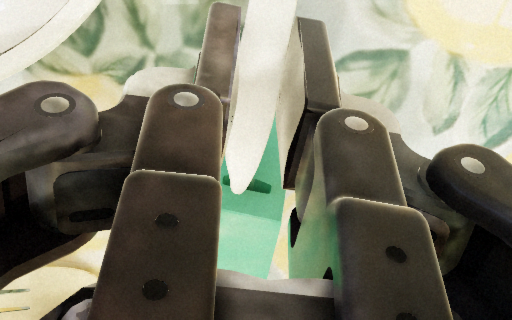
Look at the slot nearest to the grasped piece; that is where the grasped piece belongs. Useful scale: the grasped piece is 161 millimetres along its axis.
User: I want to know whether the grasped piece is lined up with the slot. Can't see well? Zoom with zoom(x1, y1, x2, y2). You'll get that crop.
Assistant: zoom(110, 20, 360, 270)
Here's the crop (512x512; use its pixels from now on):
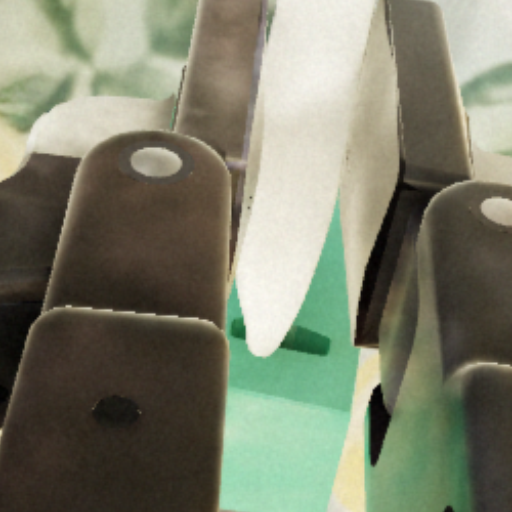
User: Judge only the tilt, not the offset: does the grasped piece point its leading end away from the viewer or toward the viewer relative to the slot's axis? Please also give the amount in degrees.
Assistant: toward, 6.8 degrees
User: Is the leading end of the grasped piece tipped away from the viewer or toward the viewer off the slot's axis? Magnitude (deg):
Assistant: toward, 6.8 degrees
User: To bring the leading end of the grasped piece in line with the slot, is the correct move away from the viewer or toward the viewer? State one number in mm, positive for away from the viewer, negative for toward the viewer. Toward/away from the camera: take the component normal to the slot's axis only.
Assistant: 7.6
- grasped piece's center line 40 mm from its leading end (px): (308,72)
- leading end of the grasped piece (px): (261,350)
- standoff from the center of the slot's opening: 3.1 mm
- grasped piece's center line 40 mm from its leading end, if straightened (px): (308,90)
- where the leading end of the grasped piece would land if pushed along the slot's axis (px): (258,367)
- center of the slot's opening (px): (280,334)
